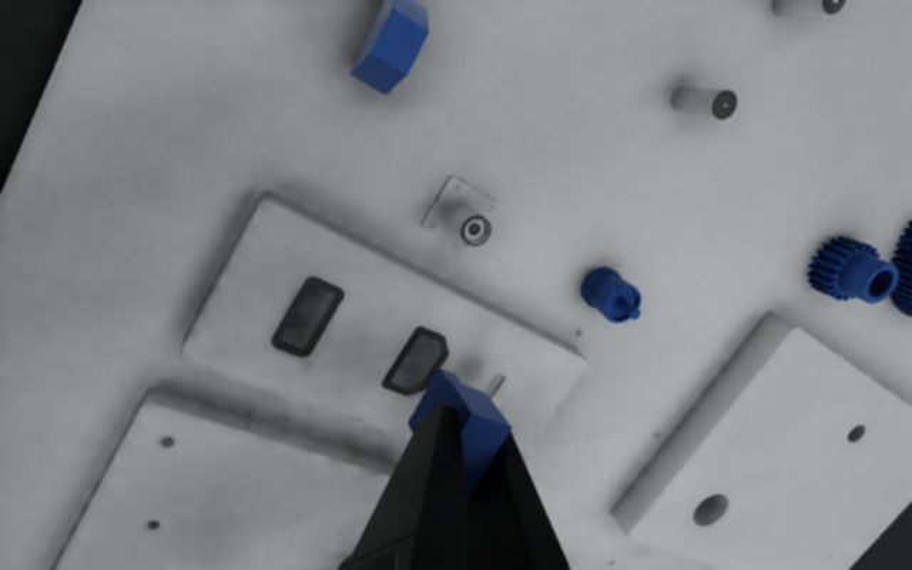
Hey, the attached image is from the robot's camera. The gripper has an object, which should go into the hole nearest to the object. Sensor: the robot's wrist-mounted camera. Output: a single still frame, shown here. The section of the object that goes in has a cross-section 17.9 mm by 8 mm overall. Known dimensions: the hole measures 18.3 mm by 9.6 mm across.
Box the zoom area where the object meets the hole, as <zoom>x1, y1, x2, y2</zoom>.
<zoom>290, 310, 540, 560</zoom>
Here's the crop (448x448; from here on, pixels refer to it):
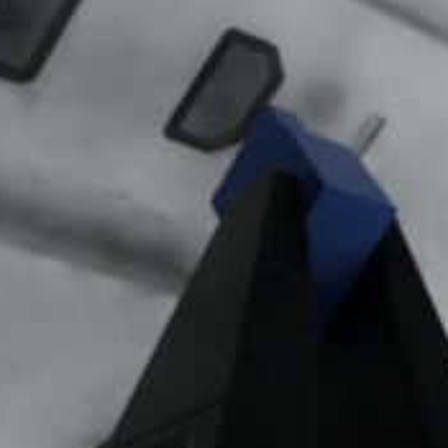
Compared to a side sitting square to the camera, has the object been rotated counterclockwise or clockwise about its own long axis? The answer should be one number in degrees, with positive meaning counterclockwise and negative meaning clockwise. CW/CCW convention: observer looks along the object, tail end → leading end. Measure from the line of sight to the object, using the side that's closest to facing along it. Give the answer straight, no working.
+33
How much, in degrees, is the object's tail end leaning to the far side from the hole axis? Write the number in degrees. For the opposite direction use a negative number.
-2
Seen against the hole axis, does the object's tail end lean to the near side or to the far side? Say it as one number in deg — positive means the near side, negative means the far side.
+2
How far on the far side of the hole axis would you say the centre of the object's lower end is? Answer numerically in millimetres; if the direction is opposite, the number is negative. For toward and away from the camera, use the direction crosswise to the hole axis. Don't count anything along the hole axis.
+0.2
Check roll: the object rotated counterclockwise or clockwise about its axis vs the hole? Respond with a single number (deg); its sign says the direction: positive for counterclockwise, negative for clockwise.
0
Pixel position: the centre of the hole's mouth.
(229, 95)
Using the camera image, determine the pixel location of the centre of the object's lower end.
(259, 159)
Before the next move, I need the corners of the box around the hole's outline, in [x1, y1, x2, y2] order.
[182, 42, 269, 139]
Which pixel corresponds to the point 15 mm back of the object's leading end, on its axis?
(291, 213)
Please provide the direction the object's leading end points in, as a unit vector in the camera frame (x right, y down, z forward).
[-0.33, -0.32, 0.89]
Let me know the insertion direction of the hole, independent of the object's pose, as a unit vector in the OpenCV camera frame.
[-0.27, -0.39, 0.88]
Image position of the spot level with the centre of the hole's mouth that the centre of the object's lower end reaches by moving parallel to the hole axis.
(232, 95)
